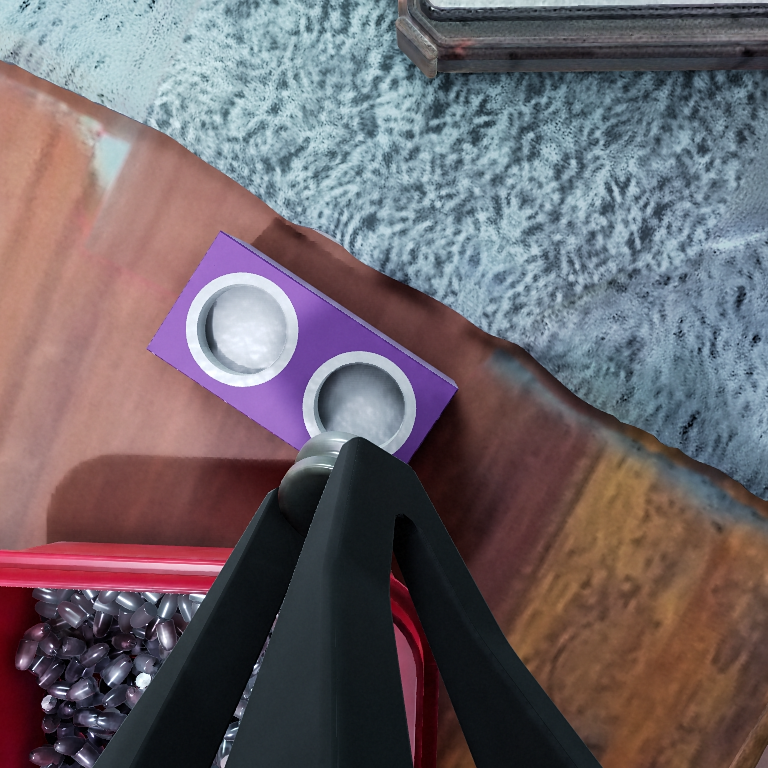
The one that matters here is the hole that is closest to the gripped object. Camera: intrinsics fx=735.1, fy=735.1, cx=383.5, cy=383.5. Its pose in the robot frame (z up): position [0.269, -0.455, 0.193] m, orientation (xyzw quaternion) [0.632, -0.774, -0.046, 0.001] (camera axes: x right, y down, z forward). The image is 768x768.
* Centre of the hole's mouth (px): (359, 408)
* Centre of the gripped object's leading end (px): (343, 470)
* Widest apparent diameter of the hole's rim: 92 px
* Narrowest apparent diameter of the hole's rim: 90 px
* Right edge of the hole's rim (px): (405, 408)
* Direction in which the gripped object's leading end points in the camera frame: [0.23, -0.46, 0.86]

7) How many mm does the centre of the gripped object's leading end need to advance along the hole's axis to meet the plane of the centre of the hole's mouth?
Hard to tell when looking along the axis: probably 22 to 40 mm. A look from the side would help.
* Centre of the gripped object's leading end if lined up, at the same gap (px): (340, 430)
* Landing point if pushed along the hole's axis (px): (362, 439)

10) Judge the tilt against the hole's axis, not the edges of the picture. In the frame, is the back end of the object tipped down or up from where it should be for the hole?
down

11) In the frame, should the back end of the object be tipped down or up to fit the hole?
up

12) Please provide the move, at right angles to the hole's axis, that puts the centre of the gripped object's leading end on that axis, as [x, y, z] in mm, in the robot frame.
[7.2, -0.8, 0.0]

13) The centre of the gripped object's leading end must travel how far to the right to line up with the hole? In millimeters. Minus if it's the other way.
-1

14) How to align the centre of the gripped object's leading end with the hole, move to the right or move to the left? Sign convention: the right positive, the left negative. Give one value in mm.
-1

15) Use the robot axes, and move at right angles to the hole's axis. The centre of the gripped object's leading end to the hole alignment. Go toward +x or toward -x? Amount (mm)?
+x, 7 mm

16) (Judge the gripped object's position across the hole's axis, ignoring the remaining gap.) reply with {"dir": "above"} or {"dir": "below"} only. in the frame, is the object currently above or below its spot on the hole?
{"dir": "below"}

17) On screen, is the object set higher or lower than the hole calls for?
lower

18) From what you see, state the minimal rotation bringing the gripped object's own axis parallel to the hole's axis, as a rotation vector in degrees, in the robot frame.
[15, 21, 0]
